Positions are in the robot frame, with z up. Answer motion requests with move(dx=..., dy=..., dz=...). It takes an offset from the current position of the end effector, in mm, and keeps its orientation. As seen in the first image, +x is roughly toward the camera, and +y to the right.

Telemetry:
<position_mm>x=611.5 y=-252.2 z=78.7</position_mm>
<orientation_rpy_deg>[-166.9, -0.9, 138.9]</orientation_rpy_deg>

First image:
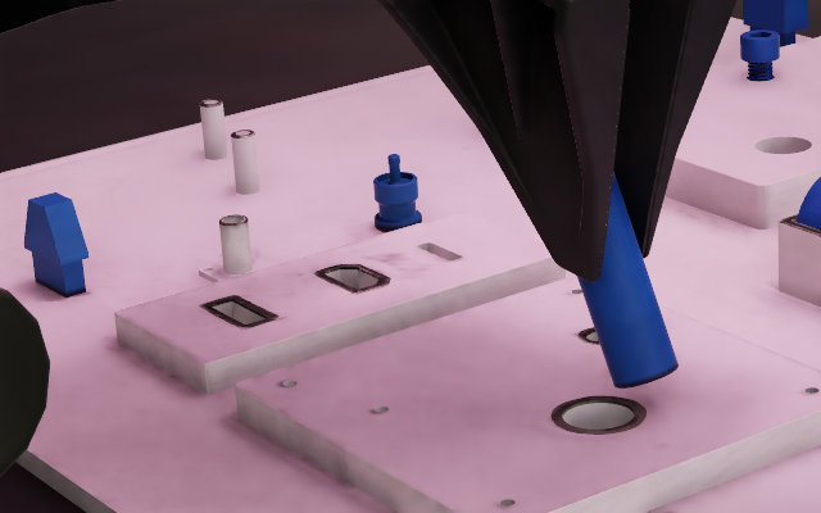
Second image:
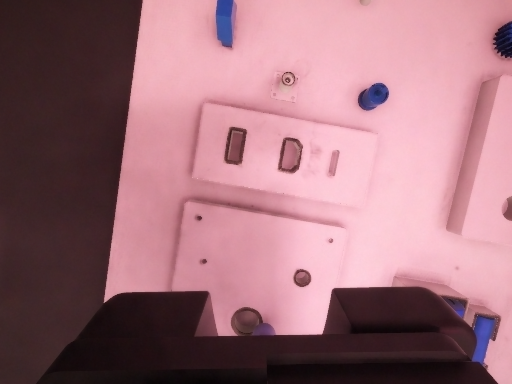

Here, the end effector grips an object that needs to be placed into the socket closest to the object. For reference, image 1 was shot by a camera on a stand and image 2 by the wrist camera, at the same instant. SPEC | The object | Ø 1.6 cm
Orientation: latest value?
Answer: [-166.9, -0.9, 138.9]

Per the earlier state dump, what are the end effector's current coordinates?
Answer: x=611.5 y=-252.2 z=78.7

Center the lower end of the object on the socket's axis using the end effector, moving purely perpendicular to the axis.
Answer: move(dx=5.1, dy=-11.8, dz=0.0)
